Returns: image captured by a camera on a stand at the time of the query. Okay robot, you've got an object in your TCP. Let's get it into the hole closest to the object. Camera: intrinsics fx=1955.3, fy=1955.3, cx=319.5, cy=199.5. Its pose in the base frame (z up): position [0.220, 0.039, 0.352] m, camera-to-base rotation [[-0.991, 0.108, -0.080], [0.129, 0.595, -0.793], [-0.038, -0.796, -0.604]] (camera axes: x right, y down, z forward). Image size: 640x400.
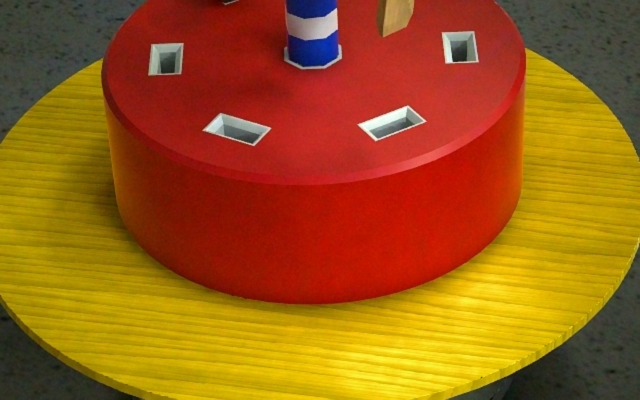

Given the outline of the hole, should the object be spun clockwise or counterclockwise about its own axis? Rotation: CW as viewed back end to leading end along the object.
clockwise
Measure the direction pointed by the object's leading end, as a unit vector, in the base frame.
[0.10, -0.06, -0.99]
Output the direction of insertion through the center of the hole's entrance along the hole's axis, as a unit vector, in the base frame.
[0.00, 0.00, -1.00]
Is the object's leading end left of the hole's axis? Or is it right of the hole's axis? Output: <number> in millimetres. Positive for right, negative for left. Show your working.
Leading end at (392, 31), hole at (392, 123)
Gap along the axis ≈ 24.8 mm
Pushed straight in, it lands at (394, 122)
Its miss has a component of 2.4 px right
Scale that way ≈ 4.31 px/mm
Offset = 2.4 / 4.31 = 0.6 mm
Final answer: 0.6
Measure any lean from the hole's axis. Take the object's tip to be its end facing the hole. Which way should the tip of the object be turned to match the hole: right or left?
Right
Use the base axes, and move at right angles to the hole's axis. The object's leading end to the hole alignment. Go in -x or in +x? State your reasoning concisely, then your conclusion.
Move right ≈ -0.6 mm, along [-0.99, 0.15, 0.00]
Move away from the camera ≈ -0.4 mm, along [-0.15, -0.99, 0.00]
x: -0.6 × -0.99 + -0.4 × -0.15 = 0.7 mm
Final answer: +x
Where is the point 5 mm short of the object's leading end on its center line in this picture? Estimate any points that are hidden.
(394, 13)
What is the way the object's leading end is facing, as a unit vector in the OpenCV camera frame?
[-0.07, 0.76, 0.64]
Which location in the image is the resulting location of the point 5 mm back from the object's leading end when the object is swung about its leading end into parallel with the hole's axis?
(392, 12)
